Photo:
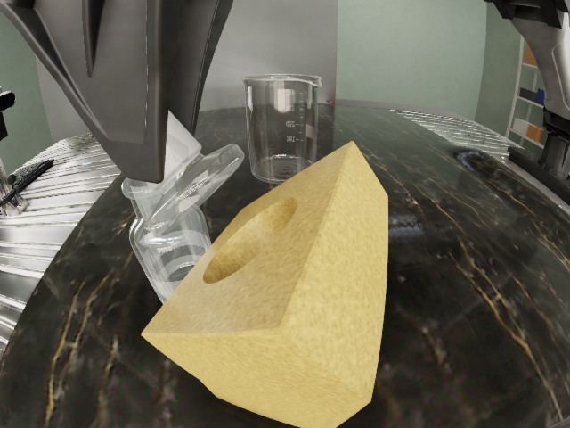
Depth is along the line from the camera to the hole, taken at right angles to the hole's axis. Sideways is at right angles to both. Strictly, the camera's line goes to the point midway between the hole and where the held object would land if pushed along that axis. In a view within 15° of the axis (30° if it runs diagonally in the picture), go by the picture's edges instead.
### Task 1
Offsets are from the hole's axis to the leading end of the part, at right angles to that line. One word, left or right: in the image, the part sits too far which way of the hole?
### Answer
left
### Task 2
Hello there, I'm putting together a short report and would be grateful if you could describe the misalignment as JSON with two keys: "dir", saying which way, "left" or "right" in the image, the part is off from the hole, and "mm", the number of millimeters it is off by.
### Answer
{"dir": "left", "mm": 2.5}
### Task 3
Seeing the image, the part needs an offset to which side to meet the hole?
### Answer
The right
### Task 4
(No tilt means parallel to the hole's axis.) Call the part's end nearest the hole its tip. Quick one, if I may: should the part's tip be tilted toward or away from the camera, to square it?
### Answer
Toward
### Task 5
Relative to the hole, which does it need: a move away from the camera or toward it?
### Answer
toward
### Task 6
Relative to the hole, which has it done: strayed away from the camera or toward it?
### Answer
away
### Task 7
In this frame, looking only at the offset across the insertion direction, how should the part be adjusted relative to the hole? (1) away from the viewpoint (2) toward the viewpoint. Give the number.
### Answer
2
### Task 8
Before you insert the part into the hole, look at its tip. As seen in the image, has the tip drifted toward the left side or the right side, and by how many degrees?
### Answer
The right side, 2 degrees
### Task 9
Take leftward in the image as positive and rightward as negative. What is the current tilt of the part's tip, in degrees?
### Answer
-2°
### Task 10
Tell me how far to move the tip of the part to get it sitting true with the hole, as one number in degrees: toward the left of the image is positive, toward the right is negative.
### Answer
2°
